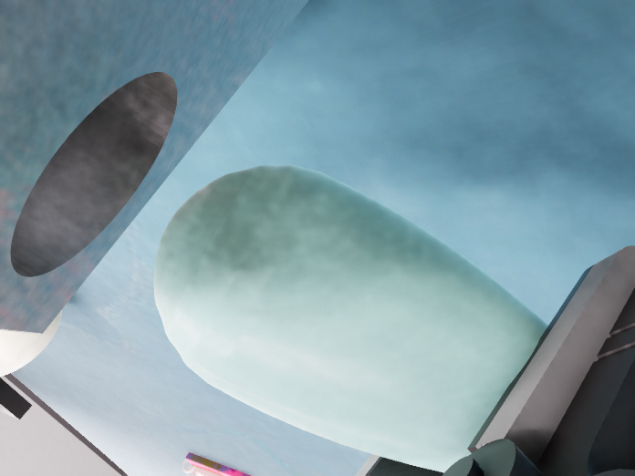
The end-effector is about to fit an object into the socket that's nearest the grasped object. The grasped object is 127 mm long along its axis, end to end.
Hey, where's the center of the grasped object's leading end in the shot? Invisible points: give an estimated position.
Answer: (167, 225)
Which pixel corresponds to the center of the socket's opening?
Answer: (103, 176)
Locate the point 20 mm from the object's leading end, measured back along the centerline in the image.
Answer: (304, 296)
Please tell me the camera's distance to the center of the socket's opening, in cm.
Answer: 8.7 cm
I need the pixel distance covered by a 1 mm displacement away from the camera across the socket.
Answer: 2.5
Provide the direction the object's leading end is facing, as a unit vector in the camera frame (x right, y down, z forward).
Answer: [-0.87, -0.47, -0.13]
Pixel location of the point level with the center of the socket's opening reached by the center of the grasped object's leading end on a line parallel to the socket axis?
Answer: (86, 171)
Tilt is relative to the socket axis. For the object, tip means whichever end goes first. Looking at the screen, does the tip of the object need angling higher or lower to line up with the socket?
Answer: Higher
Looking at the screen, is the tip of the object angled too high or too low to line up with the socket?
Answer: Too low
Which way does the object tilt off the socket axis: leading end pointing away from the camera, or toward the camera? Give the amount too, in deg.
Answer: Toward, 4°
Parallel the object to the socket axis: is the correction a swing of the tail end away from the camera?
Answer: No
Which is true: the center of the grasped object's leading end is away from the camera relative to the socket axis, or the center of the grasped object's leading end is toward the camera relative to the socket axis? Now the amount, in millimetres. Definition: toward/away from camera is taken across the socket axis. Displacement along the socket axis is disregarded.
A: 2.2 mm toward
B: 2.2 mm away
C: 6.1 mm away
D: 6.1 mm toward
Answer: D
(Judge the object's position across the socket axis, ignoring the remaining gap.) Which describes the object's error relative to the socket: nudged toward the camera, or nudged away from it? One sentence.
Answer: It's nudged toward the camera.
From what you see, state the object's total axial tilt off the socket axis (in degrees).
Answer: 7°
